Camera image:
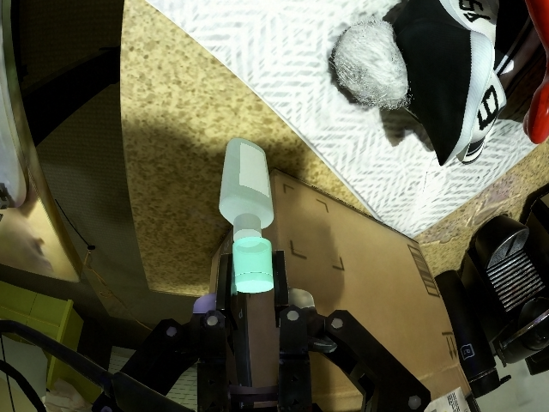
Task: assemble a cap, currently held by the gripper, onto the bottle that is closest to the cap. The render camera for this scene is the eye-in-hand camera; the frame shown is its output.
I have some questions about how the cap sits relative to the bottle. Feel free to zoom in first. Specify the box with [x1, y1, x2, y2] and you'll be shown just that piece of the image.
[200, 210, 300, 310]
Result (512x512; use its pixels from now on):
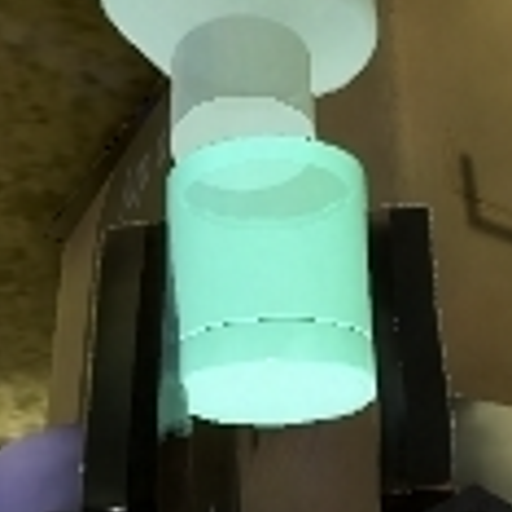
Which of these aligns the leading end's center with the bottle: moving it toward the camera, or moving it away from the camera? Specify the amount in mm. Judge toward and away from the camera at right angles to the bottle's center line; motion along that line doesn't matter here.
away, 3.5 mm
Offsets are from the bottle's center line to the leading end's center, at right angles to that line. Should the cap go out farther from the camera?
Yes
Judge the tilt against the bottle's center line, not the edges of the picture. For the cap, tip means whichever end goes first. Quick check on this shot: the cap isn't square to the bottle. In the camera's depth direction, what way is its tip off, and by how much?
Toward the camera, 12.6°
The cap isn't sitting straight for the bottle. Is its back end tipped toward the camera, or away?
Away
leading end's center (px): (266, 180)
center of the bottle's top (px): (243, 144)
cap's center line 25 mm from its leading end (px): (275, 392)
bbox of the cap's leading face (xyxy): [167, 134, 364, 221]
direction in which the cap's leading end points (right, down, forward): [-0.08, -0.82, 0.57]
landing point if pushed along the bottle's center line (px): (264, 124)
